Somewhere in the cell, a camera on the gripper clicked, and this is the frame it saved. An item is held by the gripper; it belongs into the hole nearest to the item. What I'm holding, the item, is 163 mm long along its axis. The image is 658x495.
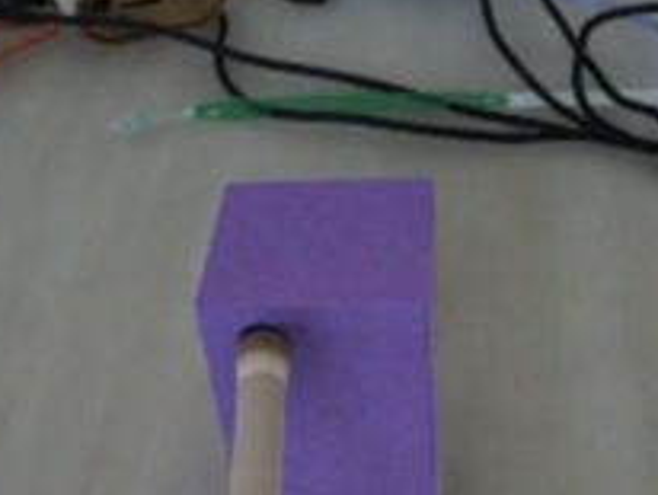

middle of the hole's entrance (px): (265, 341)
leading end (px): (265, 337)
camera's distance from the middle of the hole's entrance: 24.4 cm
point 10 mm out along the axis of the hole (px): (258, 375)
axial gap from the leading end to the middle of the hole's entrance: 6 mm
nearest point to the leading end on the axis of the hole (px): (261, 362)
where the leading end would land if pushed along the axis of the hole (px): (269, 316)
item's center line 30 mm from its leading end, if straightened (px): (243, 452)
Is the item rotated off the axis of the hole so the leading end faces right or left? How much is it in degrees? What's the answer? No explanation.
left, 5°
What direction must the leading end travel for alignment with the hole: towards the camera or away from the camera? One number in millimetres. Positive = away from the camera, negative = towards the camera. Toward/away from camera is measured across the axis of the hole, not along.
7
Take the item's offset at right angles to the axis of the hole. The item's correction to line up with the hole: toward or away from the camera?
Away
